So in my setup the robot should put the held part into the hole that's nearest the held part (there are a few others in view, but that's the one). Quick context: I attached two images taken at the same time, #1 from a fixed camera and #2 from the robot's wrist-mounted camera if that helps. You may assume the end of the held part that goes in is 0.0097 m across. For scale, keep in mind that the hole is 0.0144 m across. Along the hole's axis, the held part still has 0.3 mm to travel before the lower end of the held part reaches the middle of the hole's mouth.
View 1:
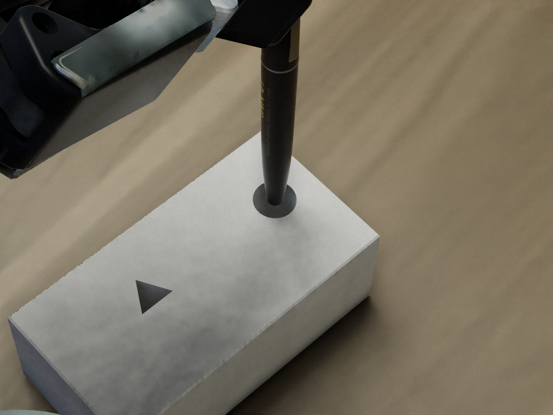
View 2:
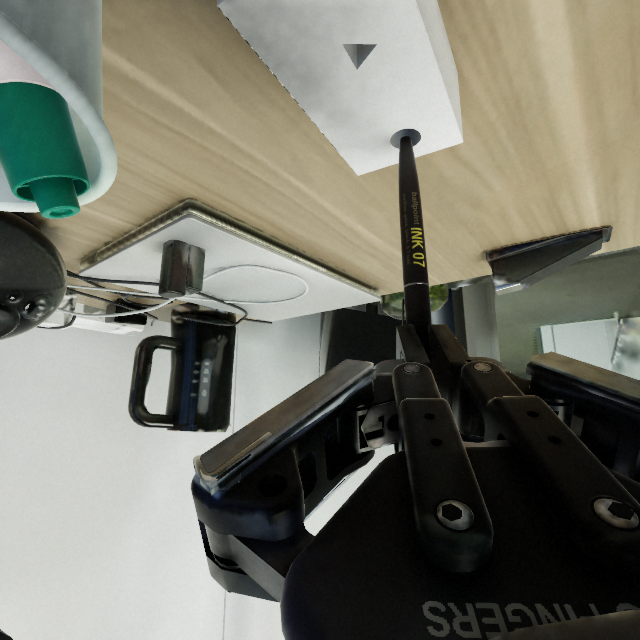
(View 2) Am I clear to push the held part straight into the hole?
Yes. It's lined up and straight, so guide it straight in.
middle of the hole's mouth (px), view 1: [274, 199]
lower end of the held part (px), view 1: [275, 199]
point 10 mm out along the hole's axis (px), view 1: [275, 183]
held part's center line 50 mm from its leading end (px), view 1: [278, 107]
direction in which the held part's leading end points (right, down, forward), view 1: [-0.02, 0.54, 0.84]
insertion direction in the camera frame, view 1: [-0.03, 0.52, 0.85]
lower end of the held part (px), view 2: [405, 139]
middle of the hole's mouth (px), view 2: [405, 139]
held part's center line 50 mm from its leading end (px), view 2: [412, 236]
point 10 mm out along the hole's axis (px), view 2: [406, 157]
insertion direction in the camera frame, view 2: [0.01, -0.97, 0.23]
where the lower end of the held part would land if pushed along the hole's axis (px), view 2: [405, 139]
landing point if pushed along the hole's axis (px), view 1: [275, 199]
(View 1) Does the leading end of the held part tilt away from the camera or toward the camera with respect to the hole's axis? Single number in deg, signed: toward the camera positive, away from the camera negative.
1
